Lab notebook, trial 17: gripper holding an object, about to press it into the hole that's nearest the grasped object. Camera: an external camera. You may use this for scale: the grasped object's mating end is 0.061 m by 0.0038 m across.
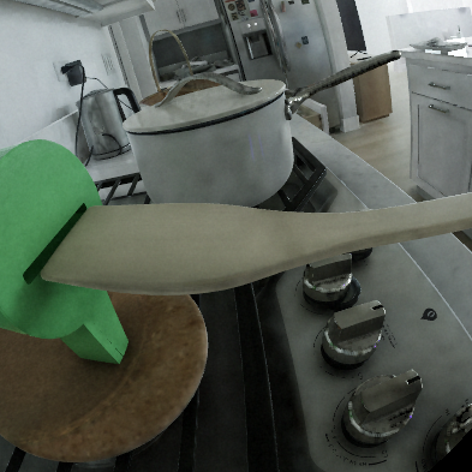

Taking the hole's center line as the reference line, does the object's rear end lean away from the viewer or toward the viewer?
Away

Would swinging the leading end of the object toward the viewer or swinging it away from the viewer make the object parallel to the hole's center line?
Away
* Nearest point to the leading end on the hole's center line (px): (66, 238)
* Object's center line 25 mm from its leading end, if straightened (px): (110, 235)
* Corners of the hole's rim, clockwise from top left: (84, 201), (88, 211), (28, 286), (21, 275)
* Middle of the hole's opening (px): (59, 238)
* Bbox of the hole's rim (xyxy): [21, 201, 88, 286]

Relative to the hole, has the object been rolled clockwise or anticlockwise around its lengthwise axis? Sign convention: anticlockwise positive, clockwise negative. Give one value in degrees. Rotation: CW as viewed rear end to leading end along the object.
-1

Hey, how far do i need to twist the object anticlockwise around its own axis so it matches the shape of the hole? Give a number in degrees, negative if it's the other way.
+1
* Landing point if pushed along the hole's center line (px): (59, 237)
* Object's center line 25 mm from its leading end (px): (113, 241)
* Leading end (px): (66, 237)

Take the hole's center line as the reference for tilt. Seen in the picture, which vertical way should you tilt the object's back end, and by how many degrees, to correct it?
Up, 6°
